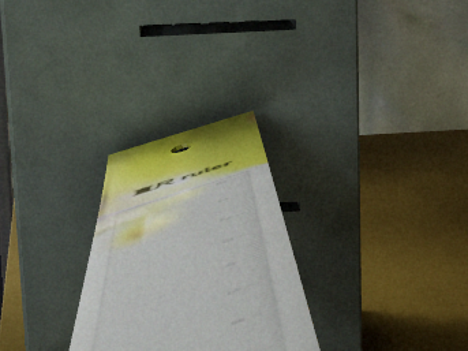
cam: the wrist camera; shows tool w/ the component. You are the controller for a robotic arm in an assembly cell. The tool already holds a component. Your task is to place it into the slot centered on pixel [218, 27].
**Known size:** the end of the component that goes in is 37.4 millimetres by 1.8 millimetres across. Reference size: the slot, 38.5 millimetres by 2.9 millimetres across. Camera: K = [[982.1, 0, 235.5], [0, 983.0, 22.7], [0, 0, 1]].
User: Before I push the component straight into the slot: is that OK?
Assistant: Not yet. Turn the component 15° clockwise, as seen from its rear end. Shift the component 9 mm to the right and 26 mm toward the top of the picture. Then slide it straight in.
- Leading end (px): x=181, y=134
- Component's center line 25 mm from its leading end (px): x=181, y=166
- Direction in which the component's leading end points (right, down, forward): [-0.05, -0.17, 0.98]
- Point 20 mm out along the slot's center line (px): x=222, y=42
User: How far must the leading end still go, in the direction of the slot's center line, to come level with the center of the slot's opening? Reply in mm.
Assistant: Can't tell exactly from nearly end-on: probably 0 to 17 mm. A look from the side would settle it.
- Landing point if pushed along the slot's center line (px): x=181, y=131
